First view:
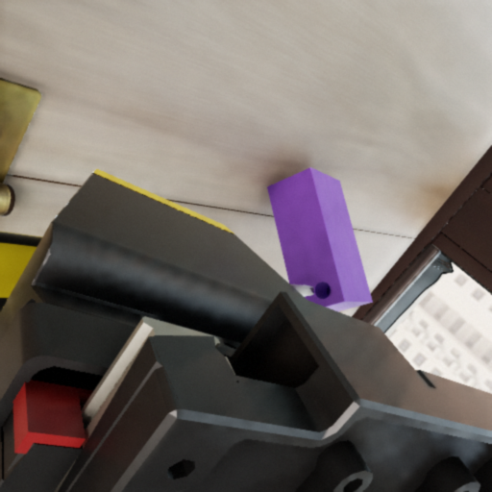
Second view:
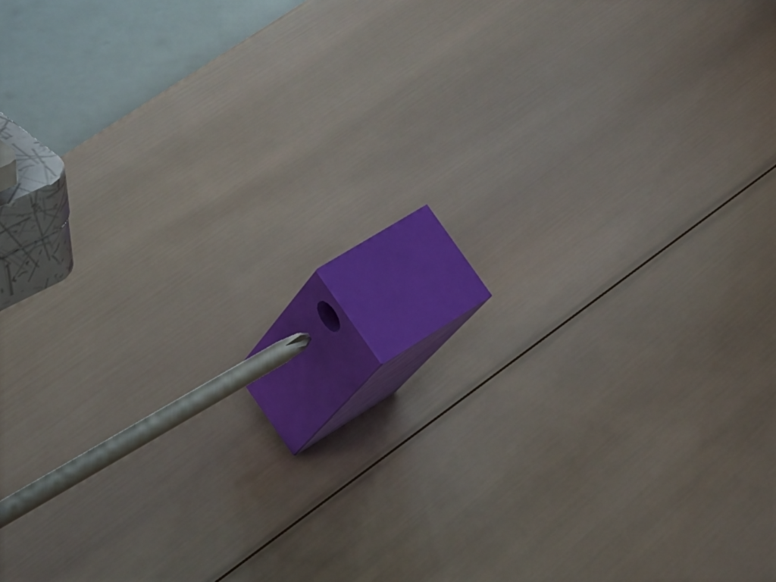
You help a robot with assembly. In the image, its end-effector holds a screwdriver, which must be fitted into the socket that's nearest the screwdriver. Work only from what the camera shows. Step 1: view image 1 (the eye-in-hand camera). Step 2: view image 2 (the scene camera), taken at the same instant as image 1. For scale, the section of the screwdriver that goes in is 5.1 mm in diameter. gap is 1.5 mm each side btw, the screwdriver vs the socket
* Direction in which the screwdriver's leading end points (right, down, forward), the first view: [0.55, 0.10, 0.83]
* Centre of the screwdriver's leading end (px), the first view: (312, 291)
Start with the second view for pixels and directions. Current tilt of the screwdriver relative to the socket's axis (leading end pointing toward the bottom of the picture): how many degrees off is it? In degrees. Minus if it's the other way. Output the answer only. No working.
1.1
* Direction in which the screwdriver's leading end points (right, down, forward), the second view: [0.76, -0.44, 0.48]
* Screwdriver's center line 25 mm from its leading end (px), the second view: (223, 385)
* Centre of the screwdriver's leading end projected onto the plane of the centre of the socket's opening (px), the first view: (319, 291)
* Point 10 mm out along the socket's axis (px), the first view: (312, 289)
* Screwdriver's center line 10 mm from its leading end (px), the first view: (302, 290)
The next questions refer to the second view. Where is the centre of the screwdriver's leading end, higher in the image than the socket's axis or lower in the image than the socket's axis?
Lower
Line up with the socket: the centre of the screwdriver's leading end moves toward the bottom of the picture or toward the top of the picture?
Up
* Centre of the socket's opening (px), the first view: (322, 290)
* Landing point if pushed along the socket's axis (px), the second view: (332, 322)
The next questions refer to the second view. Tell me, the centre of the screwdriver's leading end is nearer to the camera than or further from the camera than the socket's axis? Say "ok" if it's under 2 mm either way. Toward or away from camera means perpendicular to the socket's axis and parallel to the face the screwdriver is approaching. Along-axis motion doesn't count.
ok
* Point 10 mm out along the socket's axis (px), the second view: (295, 336)
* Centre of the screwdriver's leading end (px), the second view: (309, 336)
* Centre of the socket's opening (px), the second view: (328, 316)
